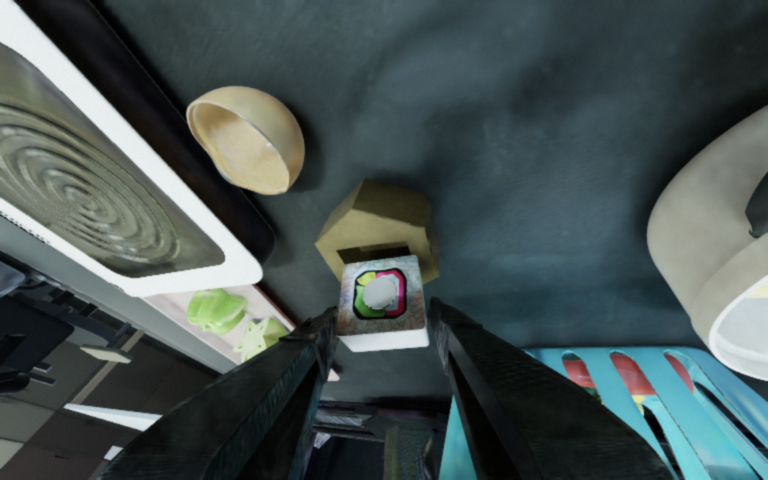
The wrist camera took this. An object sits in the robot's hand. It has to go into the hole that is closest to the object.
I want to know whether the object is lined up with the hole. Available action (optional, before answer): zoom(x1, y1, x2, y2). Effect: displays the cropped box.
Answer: zoom(300, 230, 480, 410)
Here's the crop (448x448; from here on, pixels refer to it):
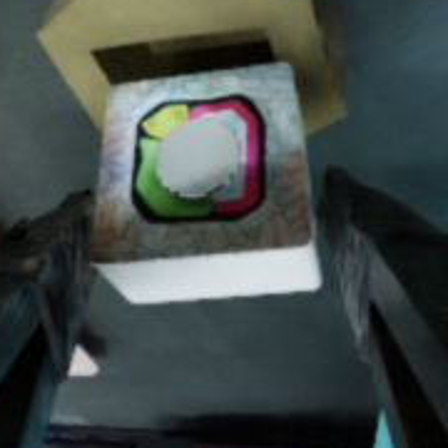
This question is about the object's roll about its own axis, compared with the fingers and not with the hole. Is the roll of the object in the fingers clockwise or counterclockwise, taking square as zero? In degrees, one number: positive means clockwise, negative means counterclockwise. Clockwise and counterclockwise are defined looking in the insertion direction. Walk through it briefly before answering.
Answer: Across its leading end, its midline runs from [125, 112] to [296, 91]
Square in the fingers, that would run from [122, 106] to [297, 98]
So it's rolled about 8° counterclockwise
Answer: -8
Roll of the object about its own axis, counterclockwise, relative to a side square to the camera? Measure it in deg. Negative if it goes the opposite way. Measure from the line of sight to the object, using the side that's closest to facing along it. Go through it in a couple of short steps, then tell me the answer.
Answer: Across its leading end, its midline runs from [125, 112] to [296, 91]
Square to the camera, that would run from [121, 103] to [296, 101]
So it's rolled about 12° counterclockwise
Answer: 12
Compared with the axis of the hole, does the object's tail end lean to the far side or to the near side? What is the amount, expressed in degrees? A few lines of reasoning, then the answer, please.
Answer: If it were straight, the object would be seen about 50° from end-on
It's seen about 56° from end-on
Its tail end leans 56 - 50 = 6° to the far side, so its leading end points to the near side
Answer: Far side, 6°
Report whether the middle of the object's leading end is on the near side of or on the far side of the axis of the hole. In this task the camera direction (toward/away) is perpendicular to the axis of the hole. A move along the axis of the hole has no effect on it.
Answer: Far side
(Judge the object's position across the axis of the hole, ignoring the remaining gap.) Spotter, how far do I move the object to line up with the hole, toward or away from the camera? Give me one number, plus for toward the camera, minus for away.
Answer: +1.6 mm
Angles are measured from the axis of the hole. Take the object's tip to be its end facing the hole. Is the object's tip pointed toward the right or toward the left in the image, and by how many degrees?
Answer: Toward the left, 11°
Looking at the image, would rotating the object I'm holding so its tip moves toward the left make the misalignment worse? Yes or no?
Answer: Yes
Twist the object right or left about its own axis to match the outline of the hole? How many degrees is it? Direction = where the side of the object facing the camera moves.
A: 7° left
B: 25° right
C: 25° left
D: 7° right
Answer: A
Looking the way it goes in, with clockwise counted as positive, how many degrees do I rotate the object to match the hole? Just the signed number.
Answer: -7
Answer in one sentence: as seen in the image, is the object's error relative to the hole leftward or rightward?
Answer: Its error is rightward.
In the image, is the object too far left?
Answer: No
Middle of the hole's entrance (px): [191, 77]
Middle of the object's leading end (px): [209, 102]
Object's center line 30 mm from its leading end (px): [210, 242]
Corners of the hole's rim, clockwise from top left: [88, 49], [263, 25], [292, 105], [132, 119]
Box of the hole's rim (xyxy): [88, 25, 292, 119]
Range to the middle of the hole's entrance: 13.4 cm
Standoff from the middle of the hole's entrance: 4.1 mm
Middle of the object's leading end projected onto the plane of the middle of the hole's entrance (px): [212, 87]
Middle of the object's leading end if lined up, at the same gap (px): [187, 91]
